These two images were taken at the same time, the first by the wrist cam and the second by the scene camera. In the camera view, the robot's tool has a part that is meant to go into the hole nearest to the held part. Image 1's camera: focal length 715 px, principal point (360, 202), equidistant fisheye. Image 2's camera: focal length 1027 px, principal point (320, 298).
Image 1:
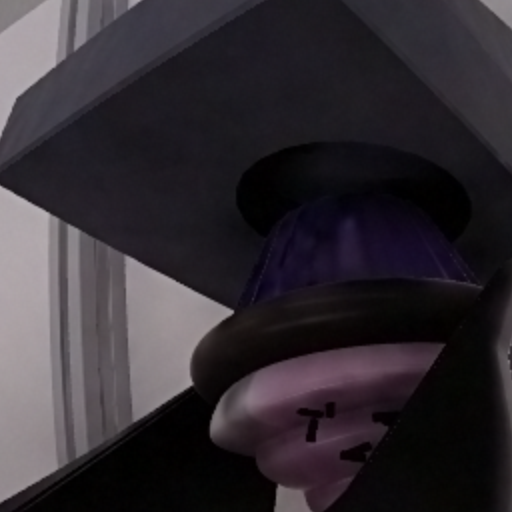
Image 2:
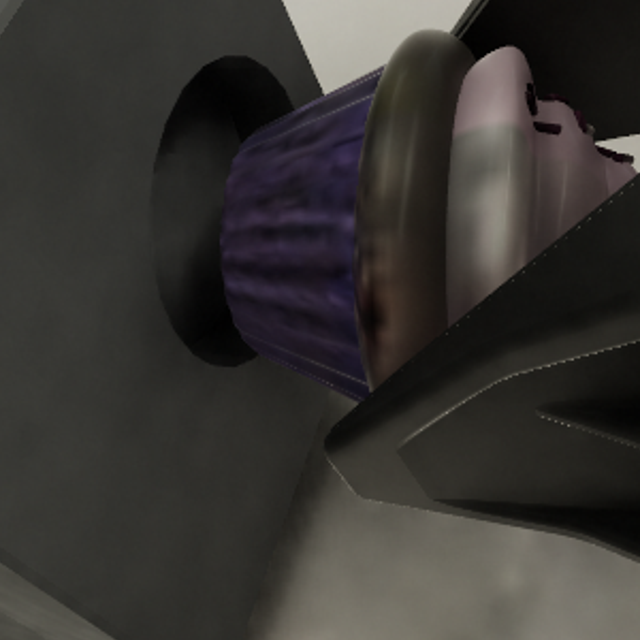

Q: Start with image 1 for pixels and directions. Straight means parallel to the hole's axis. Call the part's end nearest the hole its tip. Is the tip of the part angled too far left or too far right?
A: Too far left

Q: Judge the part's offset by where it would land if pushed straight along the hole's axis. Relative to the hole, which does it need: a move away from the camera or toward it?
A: toward

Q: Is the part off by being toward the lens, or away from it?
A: Away from the lens, 3.8 mm.
